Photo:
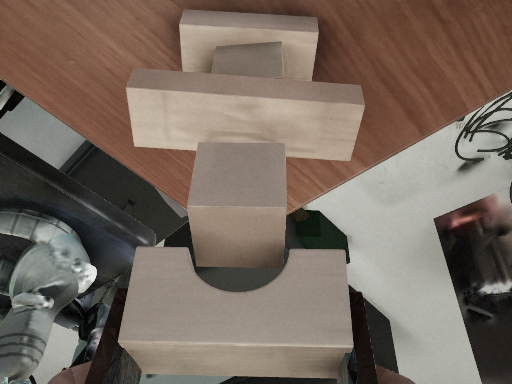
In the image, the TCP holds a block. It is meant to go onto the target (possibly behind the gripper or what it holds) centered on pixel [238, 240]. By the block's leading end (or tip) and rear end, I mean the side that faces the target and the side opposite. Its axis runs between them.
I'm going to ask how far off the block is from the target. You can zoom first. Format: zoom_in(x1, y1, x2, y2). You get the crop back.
zoom_in(110, 94, 400, 384)
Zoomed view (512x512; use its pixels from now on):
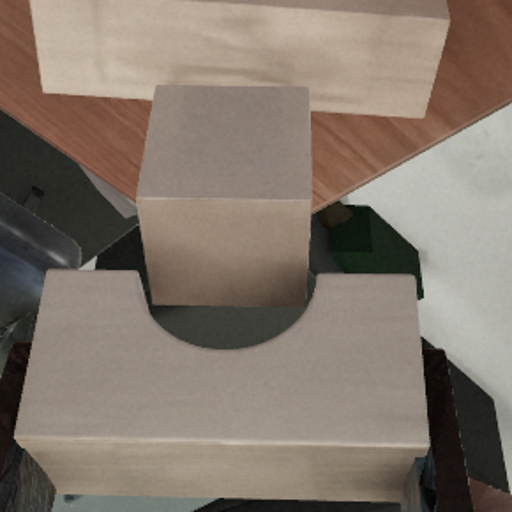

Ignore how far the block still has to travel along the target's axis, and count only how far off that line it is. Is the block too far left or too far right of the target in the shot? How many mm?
Right, 1.9 mm

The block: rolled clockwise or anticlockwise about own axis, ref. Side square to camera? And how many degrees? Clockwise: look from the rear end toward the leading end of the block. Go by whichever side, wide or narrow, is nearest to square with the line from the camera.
anticlockwise, 4.3°

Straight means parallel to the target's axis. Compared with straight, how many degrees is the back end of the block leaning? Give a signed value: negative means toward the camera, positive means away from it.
+8.9°

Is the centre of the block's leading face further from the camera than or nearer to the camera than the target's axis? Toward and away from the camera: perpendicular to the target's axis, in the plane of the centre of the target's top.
further
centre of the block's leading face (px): [233, 310]
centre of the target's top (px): [226, 258]
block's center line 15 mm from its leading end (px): [229, 391]
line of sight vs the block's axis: 63.5°
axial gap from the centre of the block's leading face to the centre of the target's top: 5.1 mm
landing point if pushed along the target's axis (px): [234, 287]
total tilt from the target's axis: 8.9°
